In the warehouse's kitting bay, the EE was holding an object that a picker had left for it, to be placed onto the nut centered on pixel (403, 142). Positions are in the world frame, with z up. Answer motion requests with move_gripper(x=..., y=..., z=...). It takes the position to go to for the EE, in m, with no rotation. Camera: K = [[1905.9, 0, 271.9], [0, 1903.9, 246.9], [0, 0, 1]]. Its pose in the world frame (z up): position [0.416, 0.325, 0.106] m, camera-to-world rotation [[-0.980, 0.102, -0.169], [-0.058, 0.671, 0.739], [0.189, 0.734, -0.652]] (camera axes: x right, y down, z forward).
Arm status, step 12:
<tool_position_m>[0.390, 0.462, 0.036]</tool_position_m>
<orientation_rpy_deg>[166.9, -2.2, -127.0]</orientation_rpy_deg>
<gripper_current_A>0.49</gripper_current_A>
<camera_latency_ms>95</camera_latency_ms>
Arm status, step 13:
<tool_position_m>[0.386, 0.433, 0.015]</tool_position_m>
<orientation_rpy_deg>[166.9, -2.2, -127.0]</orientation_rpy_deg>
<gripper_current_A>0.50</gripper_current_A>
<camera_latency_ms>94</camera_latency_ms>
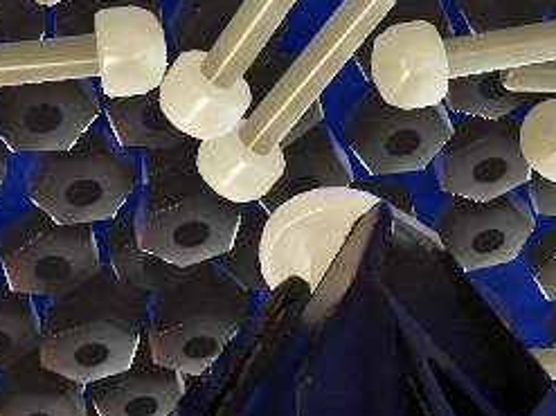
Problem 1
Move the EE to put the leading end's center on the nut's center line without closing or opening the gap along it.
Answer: move_gripper(x=0.379, y=0.430, z=0.015)
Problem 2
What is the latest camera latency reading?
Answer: 94 ms
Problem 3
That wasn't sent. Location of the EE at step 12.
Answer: [0.390, 0.462, 0.036]
